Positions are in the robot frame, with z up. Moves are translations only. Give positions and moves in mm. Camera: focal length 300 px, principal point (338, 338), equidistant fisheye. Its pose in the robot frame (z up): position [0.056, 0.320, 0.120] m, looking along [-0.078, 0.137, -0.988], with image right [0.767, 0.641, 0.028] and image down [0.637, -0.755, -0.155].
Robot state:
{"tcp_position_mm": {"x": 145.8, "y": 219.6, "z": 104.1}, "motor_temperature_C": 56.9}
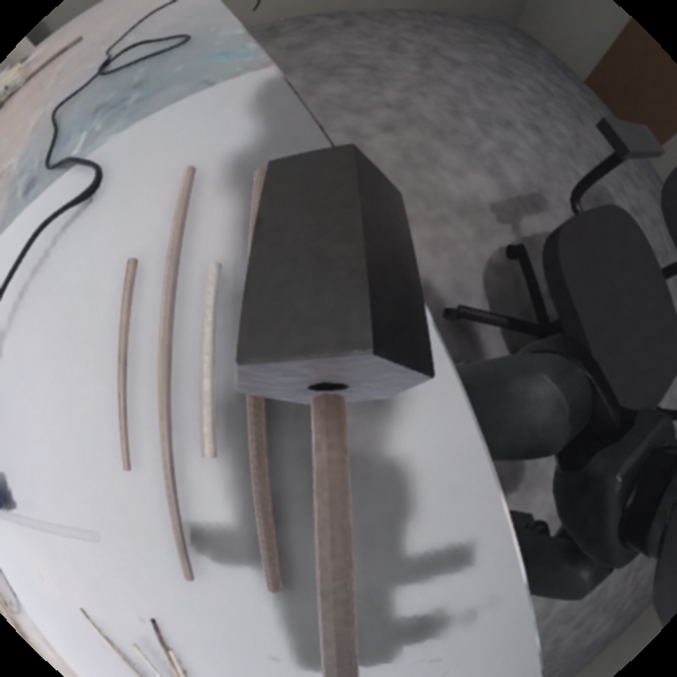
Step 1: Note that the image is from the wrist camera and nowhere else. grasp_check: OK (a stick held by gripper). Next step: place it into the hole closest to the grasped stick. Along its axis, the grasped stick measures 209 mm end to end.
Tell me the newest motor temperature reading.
56.9 C

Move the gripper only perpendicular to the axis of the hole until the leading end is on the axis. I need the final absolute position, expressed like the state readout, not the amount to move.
{"x": 145.9, "y": 219.8, "z": 104.6}

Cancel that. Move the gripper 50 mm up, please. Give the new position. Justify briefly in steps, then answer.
Now at {"x": 145.8, "y": 219.6, "z": 104.1}
Move by {"x": 0.0, "y": 0.0, "z": 50.0}
x: 145.8 + 0.0 = 145.8
y: 219.6 + 0.0 = 219.6
z: 104.1 + 50.0 = 154.1
Answer: {"x": 145.8, "y": 219.6, "z": 154.1}
